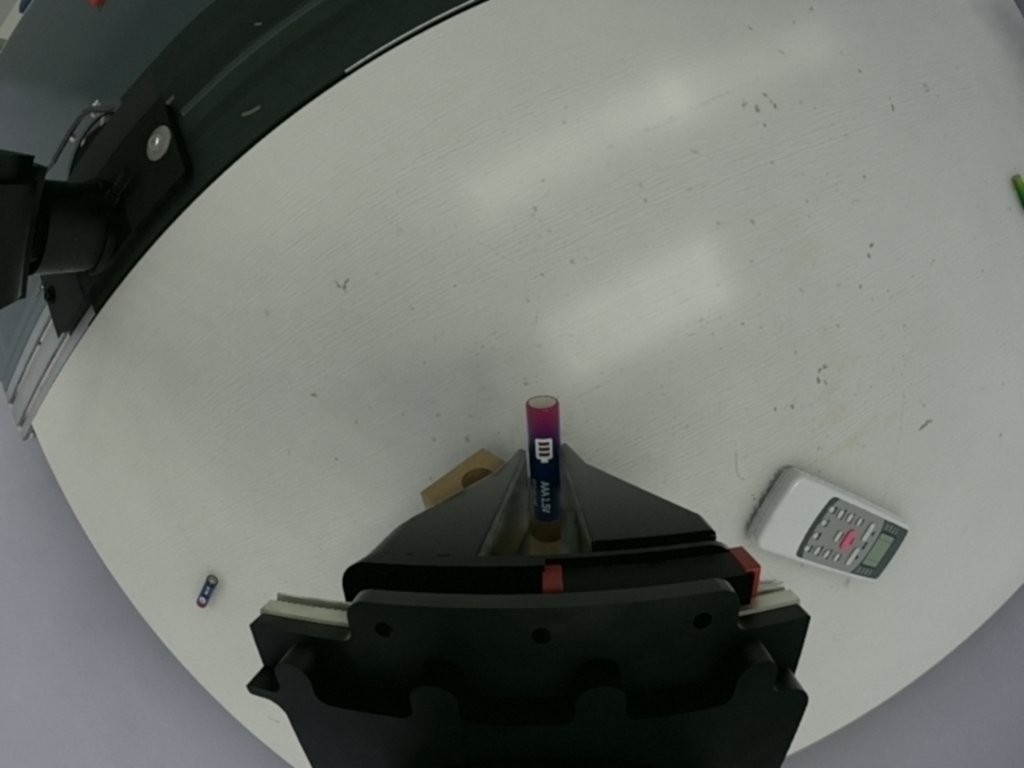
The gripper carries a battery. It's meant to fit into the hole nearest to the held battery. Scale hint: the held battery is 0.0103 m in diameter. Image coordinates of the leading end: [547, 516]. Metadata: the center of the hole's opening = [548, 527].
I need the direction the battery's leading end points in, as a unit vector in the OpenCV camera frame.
[0.08, 0.91, 0.41]

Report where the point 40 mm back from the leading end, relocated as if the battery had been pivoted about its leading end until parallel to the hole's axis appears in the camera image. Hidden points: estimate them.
[544, 428]

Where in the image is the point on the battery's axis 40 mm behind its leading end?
[542, 414]

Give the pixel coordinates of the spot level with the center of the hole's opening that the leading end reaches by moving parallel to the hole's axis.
[547, 523]

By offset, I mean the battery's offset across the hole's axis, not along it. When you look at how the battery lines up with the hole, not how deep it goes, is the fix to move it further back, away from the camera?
No

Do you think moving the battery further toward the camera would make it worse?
No

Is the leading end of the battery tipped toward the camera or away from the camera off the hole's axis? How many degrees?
Toward, 10.3°

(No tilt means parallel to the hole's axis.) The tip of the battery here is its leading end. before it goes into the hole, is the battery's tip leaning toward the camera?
yes

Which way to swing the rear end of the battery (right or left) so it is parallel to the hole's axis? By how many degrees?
Right, 0.7°

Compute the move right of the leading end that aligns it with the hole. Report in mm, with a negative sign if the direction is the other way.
0.1
